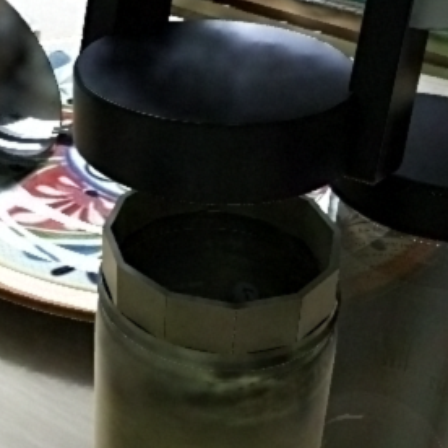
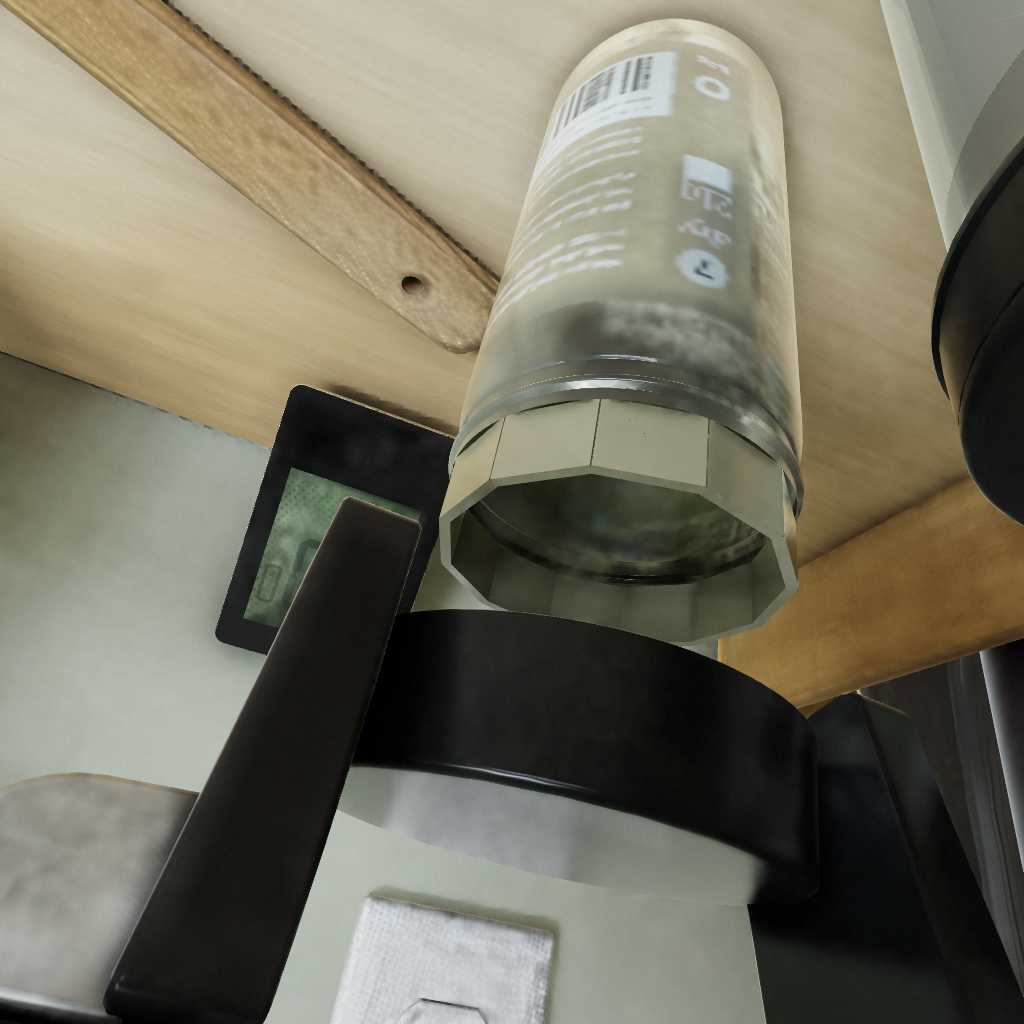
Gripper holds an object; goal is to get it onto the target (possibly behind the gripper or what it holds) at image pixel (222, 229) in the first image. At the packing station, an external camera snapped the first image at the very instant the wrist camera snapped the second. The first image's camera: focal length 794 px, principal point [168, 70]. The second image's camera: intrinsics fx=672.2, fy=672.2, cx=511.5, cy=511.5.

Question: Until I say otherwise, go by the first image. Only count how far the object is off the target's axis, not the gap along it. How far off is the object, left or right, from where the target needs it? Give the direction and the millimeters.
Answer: 3.0 mm left
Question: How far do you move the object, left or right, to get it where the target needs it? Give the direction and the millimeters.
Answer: 3.0 mm right
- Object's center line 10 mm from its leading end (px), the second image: [546, 812]
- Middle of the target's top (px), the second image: [607, 575]
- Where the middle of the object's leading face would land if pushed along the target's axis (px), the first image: [207, 222]
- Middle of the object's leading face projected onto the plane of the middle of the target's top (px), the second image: [584, 564]
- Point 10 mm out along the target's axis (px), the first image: [226, 183]
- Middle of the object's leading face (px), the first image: [214, 131]
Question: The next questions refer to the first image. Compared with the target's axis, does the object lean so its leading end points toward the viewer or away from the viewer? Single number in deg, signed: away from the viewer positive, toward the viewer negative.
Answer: -1
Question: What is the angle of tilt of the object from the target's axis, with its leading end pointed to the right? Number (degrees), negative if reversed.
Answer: 1
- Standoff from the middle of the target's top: 19.3 mm
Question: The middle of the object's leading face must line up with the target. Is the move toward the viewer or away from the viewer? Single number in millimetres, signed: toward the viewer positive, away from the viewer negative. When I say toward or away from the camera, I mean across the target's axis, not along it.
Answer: 1.9
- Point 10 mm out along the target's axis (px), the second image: [598, 648]
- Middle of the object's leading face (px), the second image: [562, 716]
